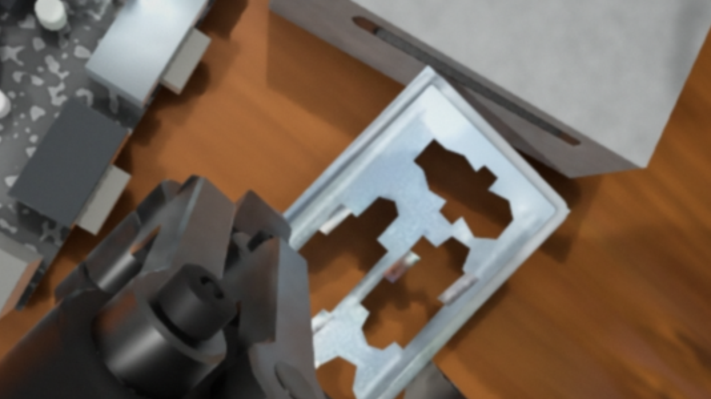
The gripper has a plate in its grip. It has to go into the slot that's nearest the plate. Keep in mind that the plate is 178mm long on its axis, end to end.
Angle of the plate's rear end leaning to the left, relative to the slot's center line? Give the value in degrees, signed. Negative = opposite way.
+18
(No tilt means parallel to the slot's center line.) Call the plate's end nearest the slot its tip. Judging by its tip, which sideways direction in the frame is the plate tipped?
Right
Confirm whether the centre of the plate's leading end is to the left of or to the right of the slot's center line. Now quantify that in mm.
right, 13.4 mm
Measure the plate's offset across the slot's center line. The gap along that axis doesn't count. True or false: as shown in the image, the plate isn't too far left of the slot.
True
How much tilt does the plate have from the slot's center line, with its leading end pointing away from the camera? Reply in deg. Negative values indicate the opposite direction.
+1
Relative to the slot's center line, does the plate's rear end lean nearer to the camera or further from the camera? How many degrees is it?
nearer, 1°
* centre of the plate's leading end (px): (504, 137)
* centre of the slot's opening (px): (469, 82)
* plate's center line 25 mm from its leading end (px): (433, 211)
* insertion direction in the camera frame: [0.44, -0.90, 0.09]
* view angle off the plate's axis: 73°
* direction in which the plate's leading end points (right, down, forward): [0.69, -0.72, 0.09]
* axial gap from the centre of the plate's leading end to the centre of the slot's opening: 8.5 mm
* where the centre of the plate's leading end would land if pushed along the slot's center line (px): (519, 106)
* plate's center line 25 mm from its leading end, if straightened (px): (460, 229)
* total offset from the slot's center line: 13.4 mm
